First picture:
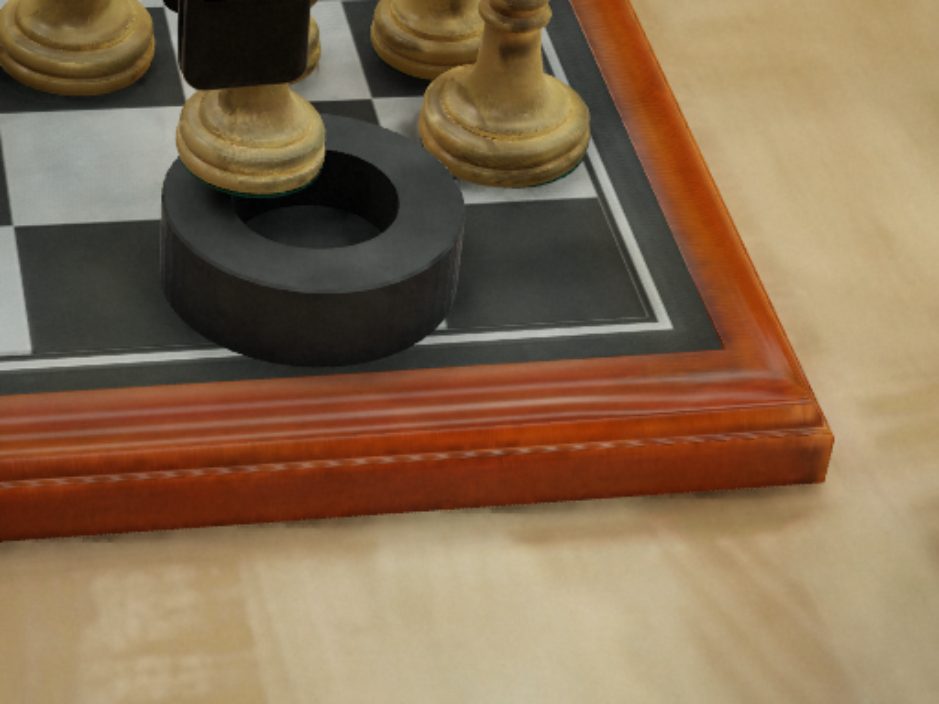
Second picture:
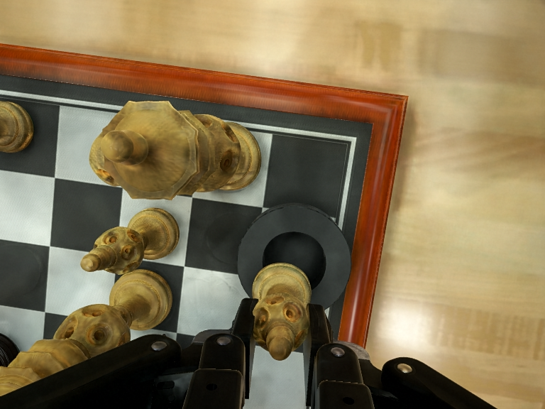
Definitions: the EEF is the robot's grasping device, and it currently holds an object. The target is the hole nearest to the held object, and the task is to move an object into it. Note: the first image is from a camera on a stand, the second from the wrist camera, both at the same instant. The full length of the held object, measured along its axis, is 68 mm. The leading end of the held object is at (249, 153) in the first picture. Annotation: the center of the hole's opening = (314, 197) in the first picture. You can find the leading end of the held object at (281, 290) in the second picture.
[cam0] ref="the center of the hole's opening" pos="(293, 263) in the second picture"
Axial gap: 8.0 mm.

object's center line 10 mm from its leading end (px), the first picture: (254, 110)
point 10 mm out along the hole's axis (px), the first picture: (317, 154)
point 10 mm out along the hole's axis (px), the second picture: (293, 268)
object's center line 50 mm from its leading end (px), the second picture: (280, 330)
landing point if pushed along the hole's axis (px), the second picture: (281, 285)
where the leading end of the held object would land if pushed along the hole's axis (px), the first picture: (247, 187)
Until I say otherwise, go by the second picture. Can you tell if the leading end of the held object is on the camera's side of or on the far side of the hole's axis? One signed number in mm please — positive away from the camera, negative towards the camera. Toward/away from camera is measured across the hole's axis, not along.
+11.8
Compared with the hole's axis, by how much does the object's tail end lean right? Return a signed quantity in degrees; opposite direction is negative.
+1
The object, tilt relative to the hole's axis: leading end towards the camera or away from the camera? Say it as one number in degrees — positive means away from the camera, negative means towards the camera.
+3
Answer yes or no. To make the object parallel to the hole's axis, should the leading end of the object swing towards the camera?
yes
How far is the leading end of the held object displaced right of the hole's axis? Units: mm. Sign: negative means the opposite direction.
-5.5
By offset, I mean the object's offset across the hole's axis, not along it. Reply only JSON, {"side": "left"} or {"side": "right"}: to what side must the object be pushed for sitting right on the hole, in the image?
{"side": "right"}
